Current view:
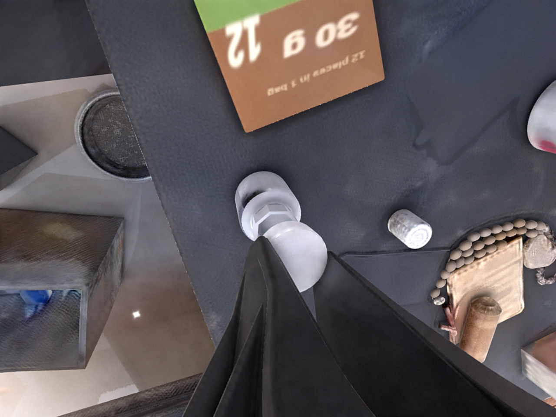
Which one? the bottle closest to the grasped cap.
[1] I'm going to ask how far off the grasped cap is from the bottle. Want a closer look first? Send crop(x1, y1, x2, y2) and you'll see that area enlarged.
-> crop(220, 180, 340, 300)
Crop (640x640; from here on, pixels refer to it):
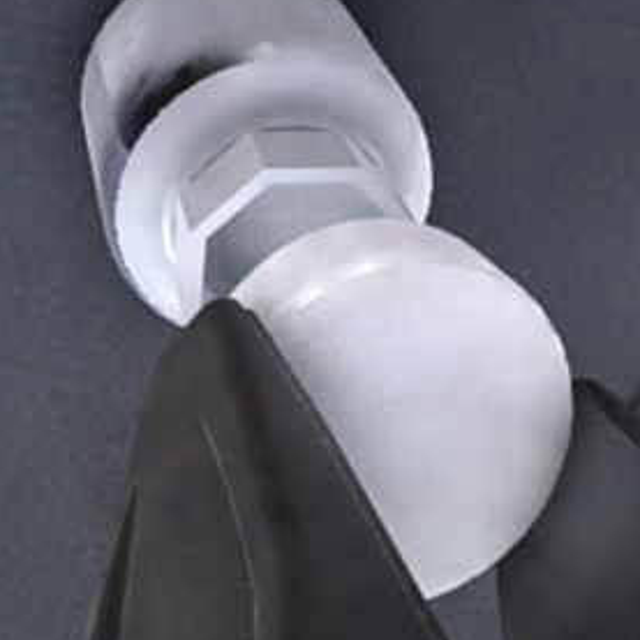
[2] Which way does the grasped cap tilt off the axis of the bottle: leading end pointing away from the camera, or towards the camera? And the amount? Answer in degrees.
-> 9° away
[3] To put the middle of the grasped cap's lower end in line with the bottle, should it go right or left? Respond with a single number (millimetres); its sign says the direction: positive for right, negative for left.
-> -1
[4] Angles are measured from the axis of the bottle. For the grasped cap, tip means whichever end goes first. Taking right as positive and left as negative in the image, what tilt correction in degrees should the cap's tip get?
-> 7°
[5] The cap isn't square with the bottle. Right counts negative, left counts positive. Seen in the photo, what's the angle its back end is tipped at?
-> -7°
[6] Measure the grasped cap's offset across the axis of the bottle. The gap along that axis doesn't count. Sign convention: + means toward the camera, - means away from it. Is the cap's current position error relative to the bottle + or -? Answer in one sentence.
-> The error is +.
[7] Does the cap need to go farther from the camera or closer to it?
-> Farther from the camera, by 1 mm.
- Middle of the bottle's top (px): (303, 273)
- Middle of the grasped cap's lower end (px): (357, 381)
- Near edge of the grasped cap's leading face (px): (289, 234)
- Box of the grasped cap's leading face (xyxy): [186, 214, 518, 541]
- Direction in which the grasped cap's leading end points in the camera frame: [-0.28, -0.25, 0.93]
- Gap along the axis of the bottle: 18 mm
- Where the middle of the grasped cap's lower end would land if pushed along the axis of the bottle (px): (305, 263)
